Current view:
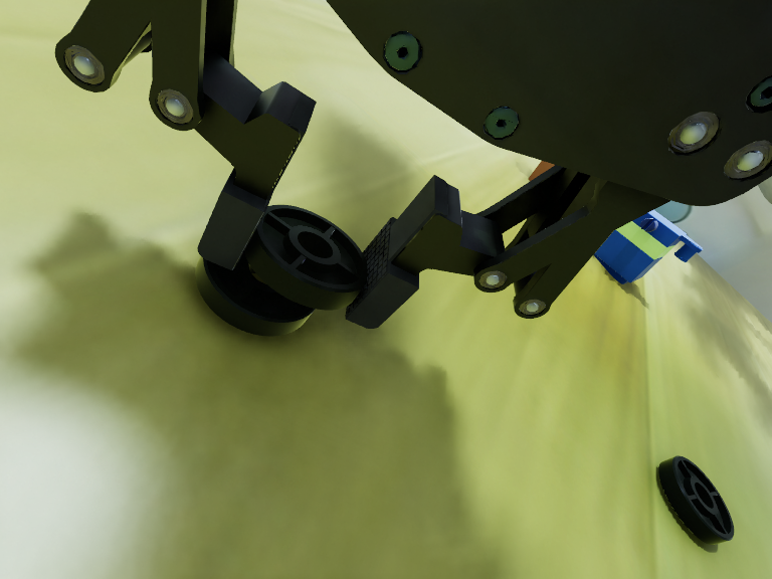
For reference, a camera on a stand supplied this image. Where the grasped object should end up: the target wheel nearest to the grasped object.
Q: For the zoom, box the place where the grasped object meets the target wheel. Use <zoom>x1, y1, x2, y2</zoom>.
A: <zoom>160, 200, 410, 450</zoom>
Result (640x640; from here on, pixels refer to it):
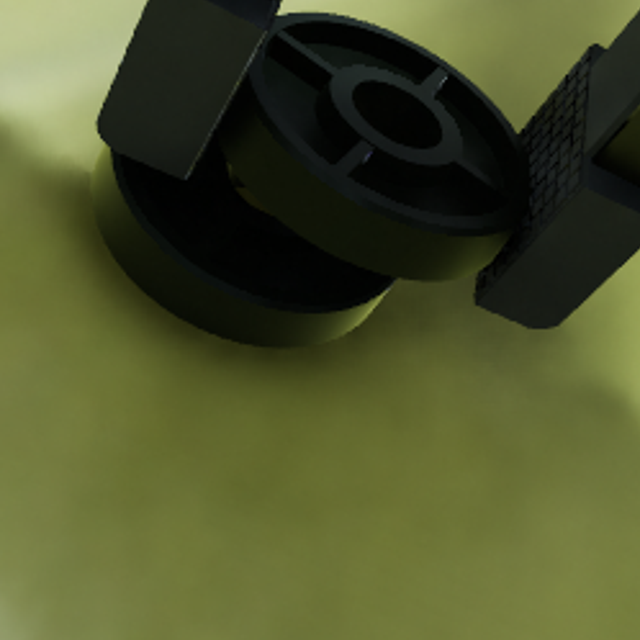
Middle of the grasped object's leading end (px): [365, 167]
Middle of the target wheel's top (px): [274, 179]
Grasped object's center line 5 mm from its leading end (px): [391, 124]
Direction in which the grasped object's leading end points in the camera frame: [-0.54, 0.69, 0.49]
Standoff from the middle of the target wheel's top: 5.3 mm
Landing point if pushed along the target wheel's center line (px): [338, 205]
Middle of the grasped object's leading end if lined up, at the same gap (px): [300, 139]
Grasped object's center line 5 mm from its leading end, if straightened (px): [392, 128]
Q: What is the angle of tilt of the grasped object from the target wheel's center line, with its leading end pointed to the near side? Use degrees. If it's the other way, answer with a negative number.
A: 6
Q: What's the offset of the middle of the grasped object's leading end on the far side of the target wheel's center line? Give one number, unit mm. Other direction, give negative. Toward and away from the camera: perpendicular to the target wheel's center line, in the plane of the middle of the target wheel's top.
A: 1.7
